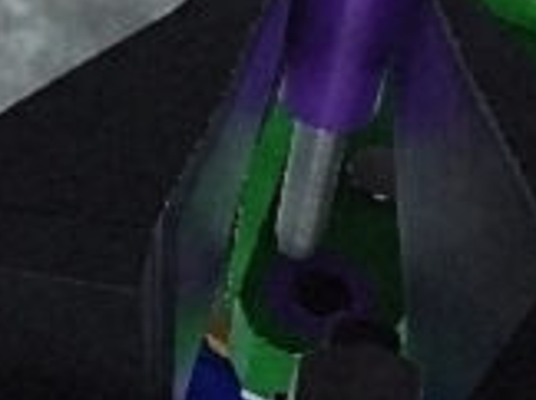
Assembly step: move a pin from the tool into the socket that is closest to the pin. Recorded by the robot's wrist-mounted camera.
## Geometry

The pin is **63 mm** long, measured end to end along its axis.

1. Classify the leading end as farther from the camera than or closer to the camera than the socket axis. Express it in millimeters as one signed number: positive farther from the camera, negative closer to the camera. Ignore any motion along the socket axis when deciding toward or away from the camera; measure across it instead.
7.1
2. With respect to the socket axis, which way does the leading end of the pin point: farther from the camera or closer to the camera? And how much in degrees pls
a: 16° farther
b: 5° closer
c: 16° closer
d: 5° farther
b
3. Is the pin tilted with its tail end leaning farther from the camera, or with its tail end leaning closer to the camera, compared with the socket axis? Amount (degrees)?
Farther, 5°
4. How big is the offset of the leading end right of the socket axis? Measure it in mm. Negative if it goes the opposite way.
-5.7
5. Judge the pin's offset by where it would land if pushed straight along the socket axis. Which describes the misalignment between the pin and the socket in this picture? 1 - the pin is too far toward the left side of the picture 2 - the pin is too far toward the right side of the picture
1
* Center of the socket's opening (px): (321, 294)
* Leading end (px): (296, 247)
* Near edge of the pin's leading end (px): (293, 260)
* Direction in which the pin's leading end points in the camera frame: [-0.17, 0.74, 0.66]
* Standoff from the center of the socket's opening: 1.9 mm
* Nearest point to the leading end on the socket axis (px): (322, 287)
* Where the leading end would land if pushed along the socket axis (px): (294, 255)
